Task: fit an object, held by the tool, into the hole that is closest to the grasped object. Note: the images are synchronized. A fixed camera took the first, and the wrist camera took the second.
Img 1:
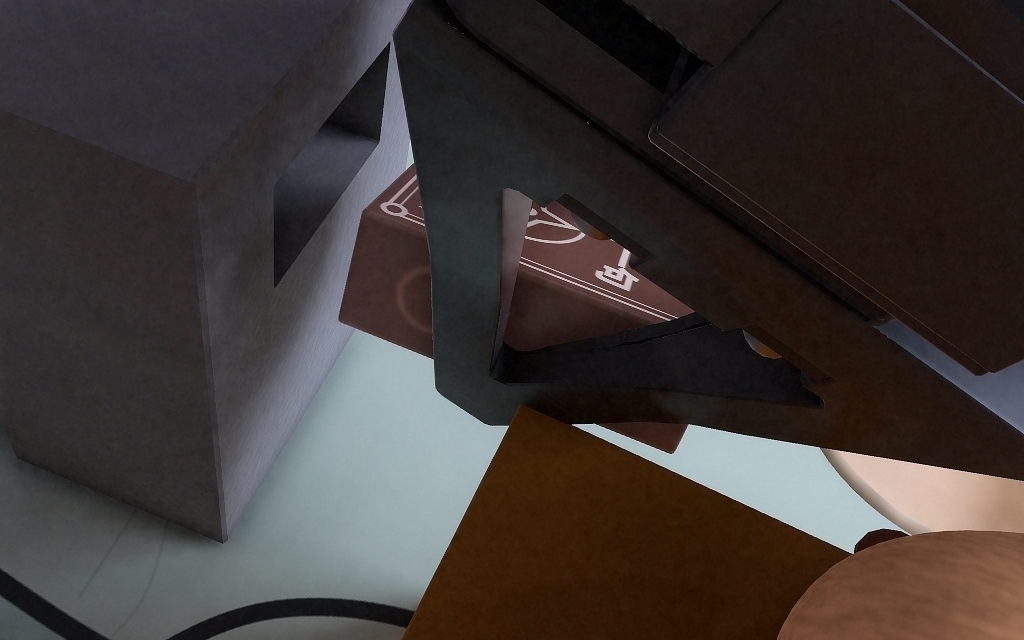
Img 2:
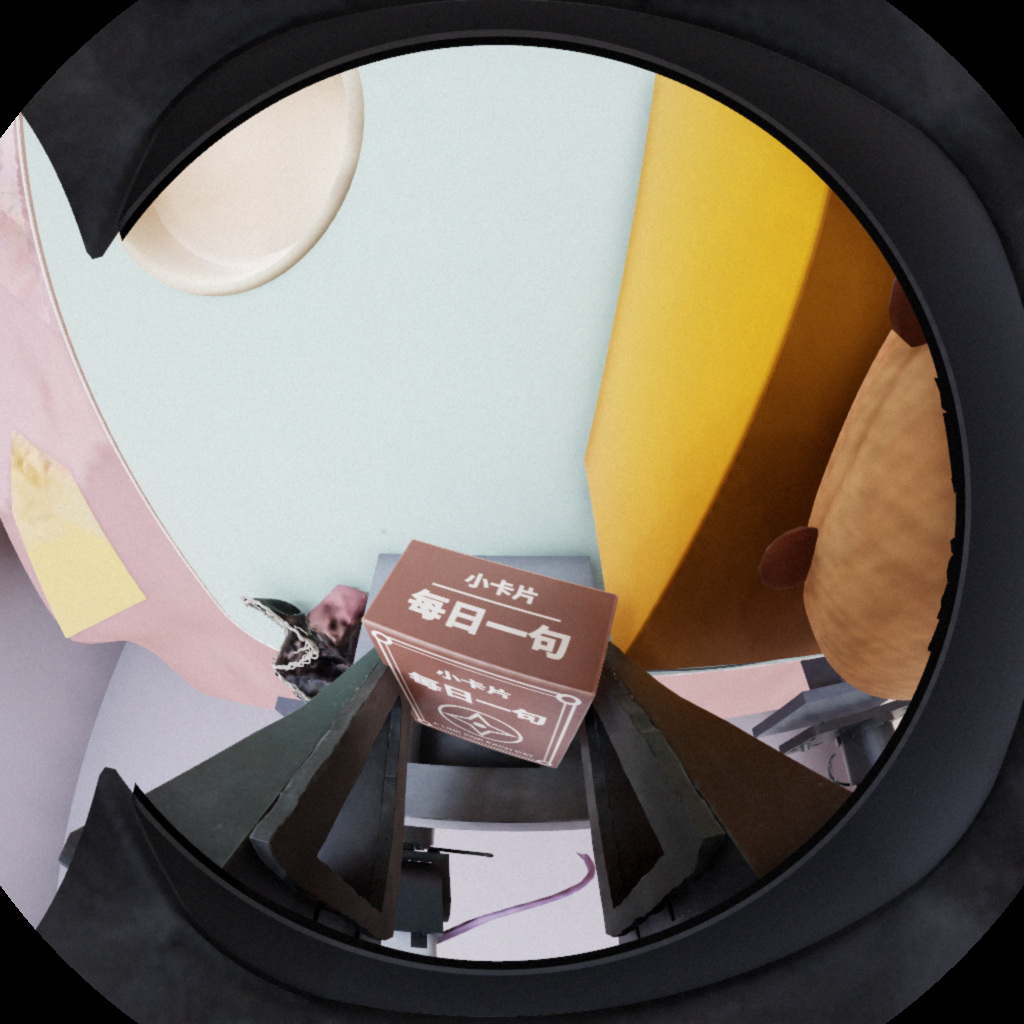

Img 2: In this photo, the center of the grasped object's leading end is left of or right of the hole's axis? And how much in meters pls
Right, 0.007 m
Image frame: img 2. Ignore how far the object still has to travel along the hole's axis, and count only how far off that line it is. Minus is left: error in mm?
7 mm
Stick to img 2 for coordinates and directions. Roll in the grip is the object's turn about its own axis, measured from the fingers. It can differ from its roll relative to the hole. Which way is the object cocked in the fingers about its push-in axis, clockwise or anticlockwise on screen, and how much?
clockwise, 21°
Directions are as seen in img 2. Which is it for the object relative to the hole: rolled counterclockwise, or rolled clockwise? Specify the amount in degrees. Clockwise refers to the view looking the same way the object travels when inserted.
Clockwise, 18°
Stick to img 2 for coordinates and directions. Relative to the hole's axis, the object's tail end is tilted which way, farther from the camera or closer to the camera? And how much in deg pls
0°
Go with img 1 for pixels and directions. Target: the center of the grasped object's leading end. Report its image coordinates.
[395, 218]
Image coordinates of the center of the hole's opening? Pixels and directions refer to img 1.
[334, 160]
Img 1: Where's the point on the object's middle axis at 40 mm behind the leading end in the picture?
[621, 306]
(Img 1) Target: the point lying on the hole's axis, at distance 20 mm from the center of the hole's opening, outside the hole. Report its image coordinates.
[442, 202]
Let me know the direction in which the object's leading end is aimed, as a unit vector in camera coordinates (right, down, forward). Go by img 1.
[-0.93, -0.37, 0.07]
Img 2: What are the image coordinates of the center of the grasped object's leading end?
[496, 714]
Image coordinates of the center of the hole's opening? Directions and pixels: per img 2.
[473, 729]
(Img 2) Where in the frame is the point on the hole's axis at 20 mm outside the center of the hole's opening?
[467, 708]
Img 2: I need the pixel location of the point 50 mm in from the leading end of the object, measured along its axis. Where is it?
[491, 624]
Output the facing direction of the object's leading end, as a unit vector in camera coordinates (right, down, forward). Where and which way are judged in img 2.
[-0.01, 0.71, 0.71]
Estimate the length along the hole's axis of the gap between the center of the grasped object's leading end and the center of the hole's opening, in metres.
0.015 m
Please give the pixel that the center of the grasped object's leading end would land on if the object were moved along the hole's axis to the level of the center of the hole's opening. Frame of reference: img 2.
[497, 729]
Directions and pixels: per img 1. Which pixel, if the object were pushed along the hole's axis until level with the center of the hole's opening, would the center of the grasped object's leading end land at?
[314, 187]
